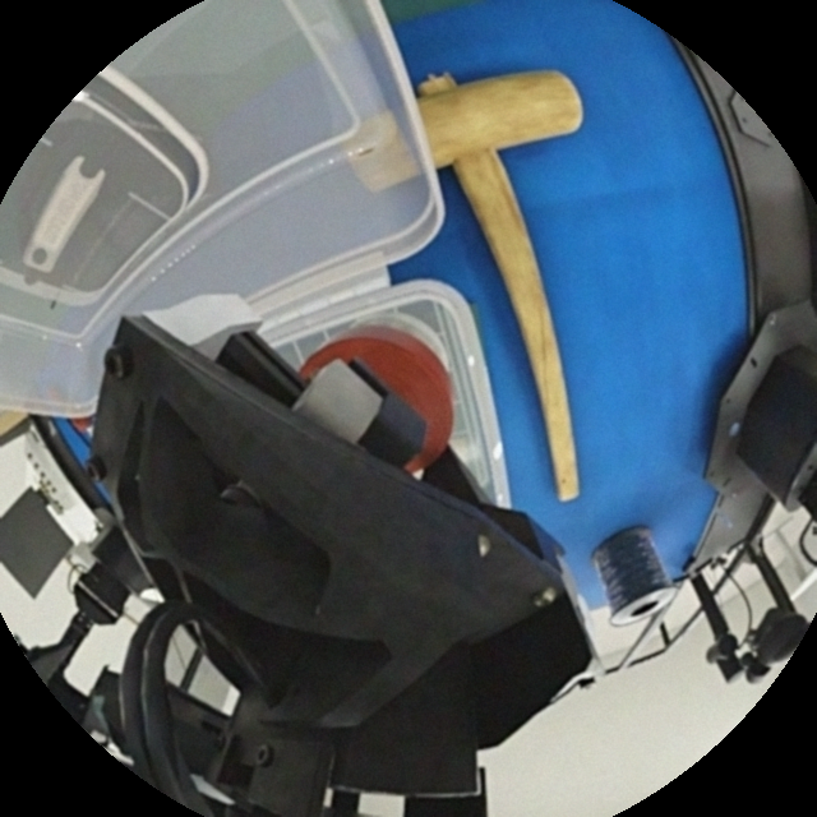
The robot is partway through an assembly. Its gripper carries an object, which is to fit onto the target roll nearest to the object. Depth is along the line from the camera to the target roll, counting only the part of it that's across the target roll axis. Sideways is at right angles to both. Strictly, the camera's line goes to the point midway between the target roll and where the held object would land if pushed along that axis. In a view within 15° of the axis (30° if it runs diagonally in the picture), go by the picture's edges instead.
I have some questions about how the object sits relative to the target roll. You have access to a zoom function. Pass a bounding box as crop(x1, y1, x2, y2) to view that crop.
crop(240, 230, 520, 510)
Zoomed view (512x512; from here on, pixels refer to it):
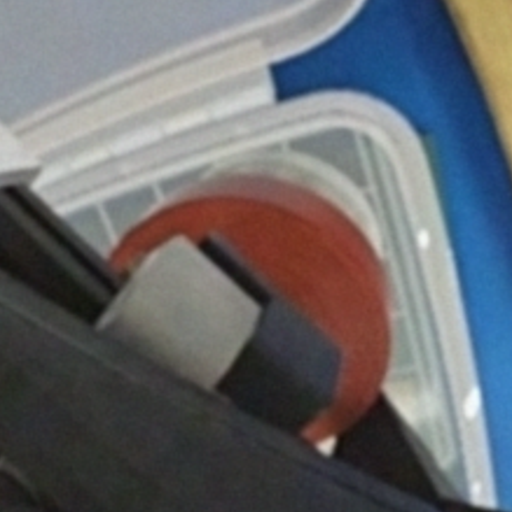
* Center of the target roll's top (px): (267, 271)
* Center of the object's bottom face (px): (251, 306)
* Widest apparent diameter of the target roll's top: 227 px
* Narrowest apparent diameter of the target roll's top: 203 px
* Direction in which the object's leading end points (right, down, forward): [0.13, -0.52, 0.84]
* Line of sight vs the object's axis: 33°
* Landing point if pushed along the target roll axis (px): (272, 255)
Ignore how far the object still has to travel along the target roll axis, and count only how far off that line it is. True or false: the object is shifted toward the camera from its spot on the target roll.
True
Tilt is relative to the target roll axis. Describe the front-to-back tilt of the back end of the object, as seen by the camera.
Leaning away from the camera
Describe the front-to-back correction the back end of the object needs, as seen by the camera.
Leaning toward the camera
